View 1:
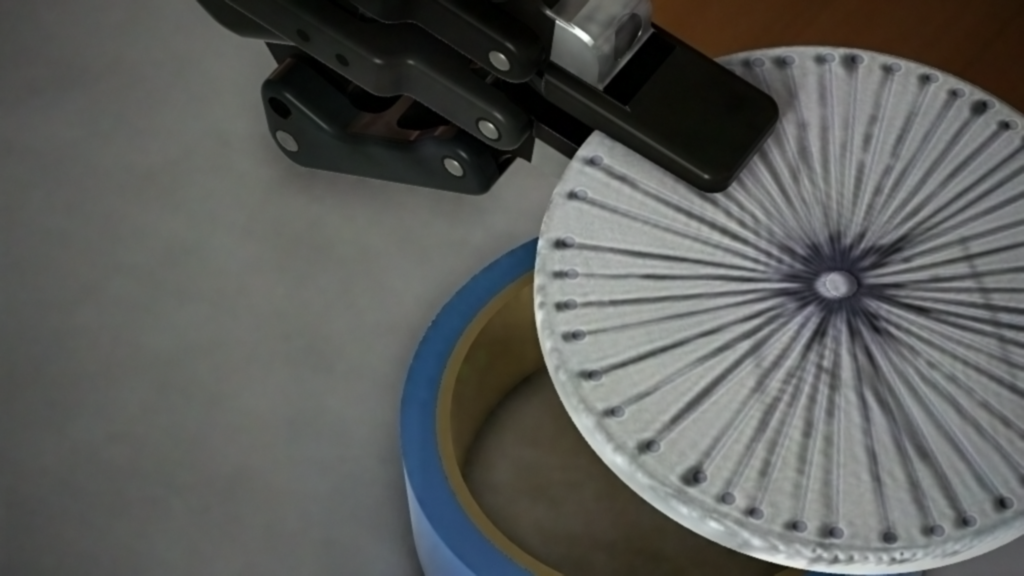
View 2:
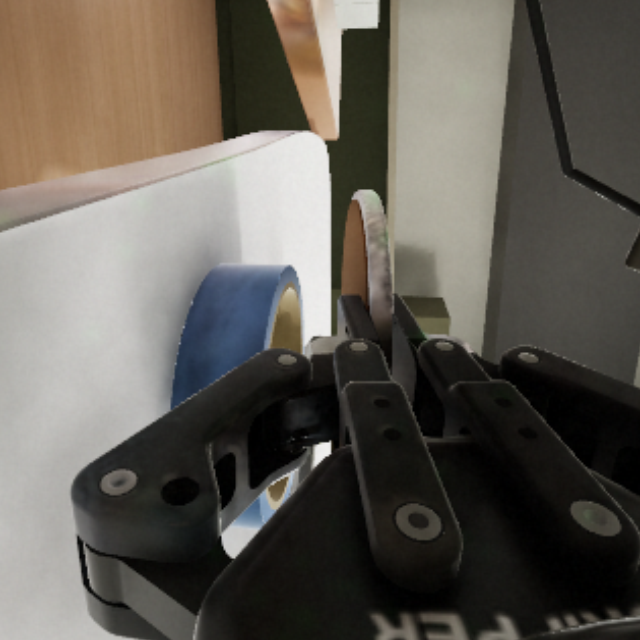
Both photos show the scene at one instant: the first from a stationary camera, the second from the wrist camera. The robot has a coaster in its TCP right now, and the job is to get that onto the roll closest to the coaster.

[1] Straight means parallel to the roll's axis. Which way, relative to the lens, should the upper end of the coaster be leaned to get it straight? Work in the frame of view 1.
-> Away from the lens

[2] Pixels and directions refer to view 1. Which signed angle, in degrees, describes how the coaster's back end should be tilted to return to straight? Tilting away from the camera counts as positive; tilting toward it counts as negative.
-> +6°

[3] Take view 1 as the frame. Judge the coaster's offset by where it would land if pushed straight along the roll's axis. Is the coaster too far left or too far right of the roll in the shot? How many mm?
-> Right, 27.7 mm

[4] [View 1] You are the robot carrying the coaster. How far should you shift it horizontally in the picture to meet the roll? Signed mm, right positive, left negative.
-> -27.7 mm

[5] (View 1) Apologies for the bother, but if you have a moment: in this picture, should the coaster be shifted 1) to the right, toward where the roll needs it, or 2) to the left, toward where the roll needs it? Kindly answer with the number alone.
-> 2

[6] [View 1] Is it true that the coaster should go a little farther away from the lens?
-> No

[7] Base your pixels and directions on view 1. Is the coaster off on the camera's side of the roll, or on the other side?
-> the other side

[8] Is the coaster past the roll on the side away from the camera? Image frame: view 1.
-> Yes

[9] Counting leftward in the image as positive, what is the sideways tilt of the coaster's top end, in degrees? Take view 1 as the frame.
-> -6°

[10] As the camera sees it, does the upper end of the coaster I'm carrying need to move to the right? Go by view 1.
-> No

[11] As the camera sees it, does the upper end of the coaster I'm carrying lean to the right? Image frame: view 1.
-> Yes
